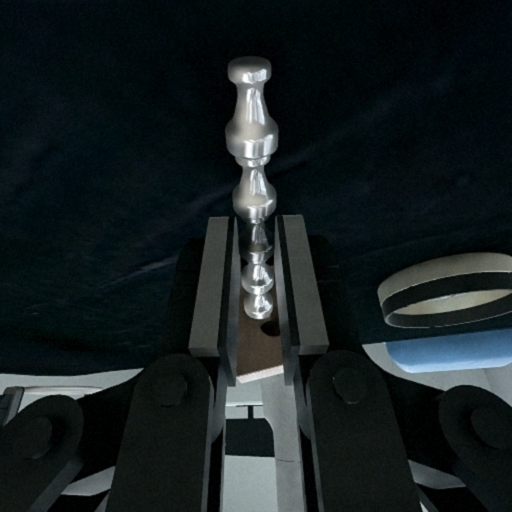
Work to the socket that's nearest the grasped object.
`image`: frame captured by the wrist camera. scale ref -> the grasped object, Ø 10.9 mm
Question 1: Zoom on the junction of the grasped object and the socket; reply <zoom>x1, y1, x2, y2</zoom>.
<zoom>200, 250, 320, 370</zoom>
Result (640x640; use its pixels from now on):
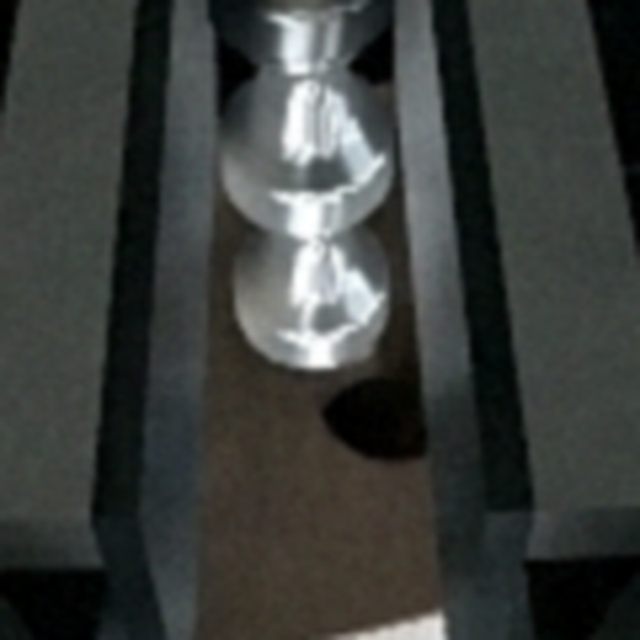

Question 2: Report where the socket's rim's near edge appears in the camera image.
(387, 461)

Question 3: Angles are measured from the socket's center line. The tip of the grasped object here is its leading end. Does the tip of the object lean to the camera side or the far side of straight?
It leans to the camera side, by 14°.

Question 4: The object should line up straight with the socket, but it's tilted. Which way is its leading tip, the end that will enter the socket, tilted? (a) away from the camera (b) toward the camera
b

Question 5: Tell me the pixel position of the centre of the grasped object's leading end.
(312, 303)

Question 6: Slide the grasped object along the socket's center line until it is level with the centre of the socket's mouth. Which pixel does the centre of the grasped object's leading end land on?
(313, 382)

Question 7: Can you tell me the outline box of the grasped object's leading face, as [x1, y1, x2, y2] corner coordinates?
[236, 240, 388, 371]

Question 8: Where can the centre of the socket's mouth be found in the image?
(392, 379)

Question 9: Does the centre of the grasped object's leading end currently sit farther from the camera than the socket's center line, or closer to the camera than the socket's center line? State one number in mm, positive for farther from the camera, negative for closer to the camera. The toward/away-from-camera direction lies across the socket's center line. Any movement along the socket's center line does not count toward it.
-0.7
